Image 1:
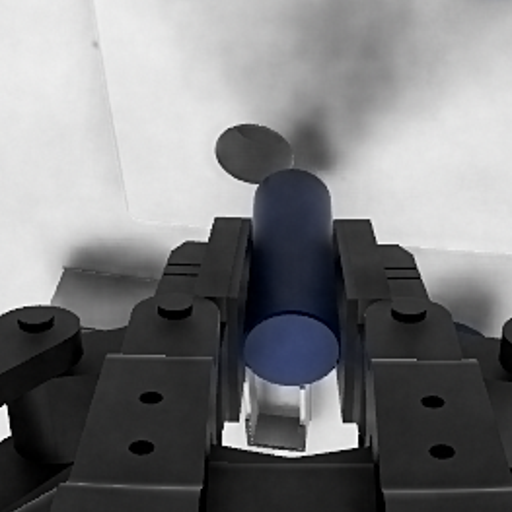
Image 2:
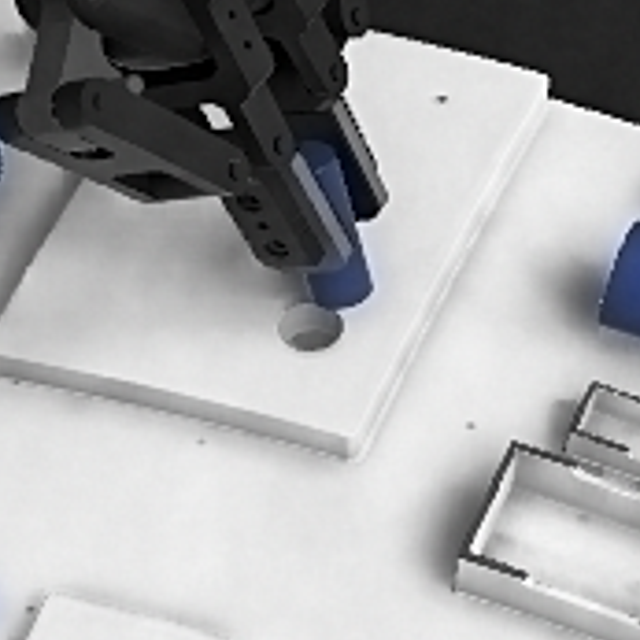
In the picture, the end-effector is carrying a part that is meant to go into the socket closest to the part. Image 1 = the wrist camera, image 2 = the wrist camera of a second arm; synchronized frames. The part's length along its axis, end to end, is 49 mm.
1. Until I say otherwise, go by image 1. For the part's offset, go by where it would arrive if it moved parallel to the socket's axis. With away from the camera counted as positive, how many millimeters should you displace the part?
-3.5 mm
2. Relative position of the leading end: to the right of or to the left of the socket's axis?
right
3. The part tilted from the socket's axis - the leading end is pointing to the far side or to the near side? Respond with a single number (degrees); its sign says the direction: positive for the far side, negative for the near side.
+16
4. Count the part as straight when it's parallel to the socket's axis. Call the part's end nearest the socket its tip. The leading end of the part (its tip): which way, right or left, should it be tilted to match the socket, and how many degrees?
Right, 5°
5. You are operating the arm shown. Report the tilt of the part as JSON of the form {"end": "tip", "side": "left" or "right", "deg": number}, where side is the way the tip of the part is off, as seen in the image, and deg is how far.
{"end": "tip", "side": "left", "deg": 5}
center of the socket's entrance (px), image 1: (254, 155)
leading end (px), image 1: (292, 201)
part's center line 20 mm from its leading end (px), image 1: (292, 254)
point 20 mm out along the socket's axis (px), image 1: (236, 221)
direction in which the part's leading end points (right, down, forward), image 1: [-0.03, -0.35, 0.94]
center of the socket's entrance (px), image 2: (310, 326)
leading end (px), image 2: (342, 291)
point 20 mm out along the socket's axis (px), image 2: (307, 285)
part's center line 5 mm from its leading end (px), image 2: (338, 279)
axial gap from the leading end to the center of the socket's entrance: 7.6 mm
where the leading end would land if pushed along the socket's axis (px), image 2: (342, 307)
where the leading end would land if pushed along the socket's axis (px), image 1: (297, 177)
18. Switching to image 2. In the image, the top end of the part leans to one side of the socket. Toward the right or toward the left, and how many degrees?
Toward the left, 10°
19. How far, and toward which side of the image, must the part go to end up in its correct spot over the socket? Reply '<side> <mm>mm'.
left 8.6mm
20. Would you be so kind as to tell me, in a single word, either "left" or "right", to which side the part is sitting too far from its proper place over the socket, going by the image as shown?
right
